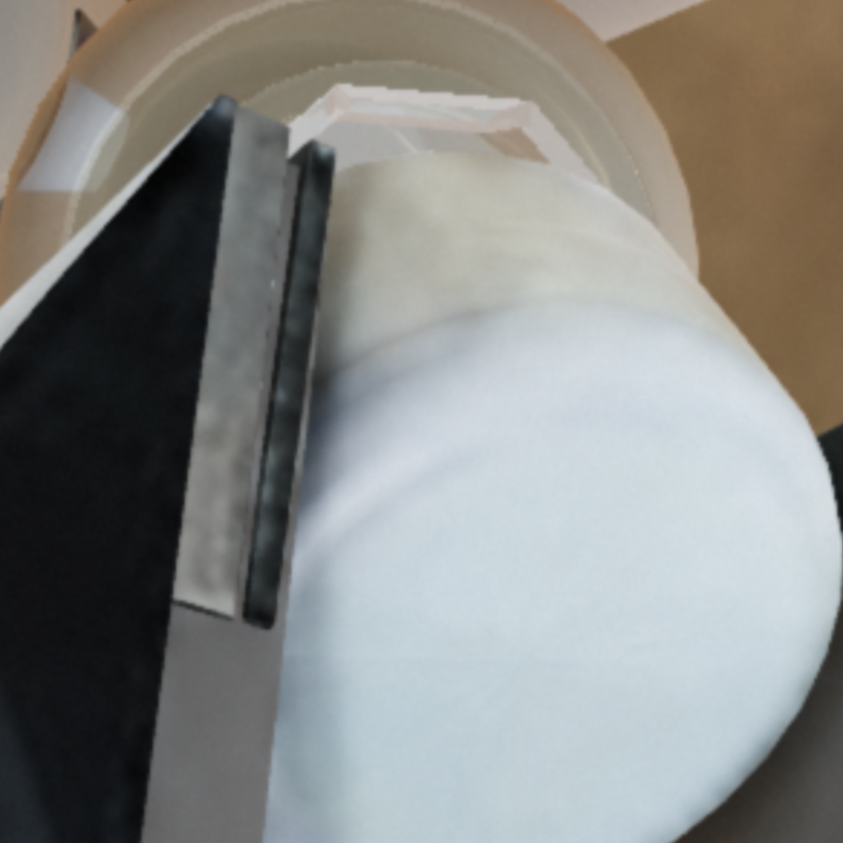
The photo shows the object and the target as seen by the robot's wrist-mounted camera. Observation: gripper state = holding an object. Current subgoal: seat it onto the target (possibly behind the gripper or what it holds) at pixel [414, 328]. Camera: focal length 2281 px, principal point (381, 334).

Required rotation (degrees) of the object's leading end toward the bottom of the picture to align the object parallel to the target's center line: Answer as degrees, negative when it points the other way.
24.9

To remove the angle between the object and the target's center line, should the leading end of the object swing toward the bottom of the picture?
yes

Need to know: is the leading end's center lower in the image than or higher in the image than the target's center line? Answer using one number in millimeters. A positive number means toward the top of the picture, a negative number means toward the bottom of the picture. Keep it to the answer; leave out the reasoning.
-5.2

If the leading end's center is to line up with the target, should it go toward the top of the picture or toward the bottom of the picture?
up

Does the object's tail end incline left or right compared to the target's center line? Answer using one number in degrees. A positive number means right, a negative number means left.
12.5
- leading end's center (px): (406, 443)
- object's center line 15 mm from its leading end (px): (501, 618)
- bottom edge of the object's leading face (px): (366, 708)
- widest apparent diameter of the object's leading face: 654 px
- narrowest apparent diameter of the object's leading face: 532 px
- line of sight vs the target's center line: 5.5°
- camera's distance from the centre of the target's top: 12.1 cm
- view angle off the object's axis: 35.7°
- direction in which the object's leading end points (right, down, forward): [-0.27, -0.47, 0.84]

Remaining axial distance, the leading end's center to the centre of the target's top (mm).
Hard to tell when looking along the axis: roughly 1 to 14 mm. A side view would settle it.
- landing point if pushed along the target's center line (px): (395, 426)
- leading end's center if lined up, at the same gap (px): (427, 338)
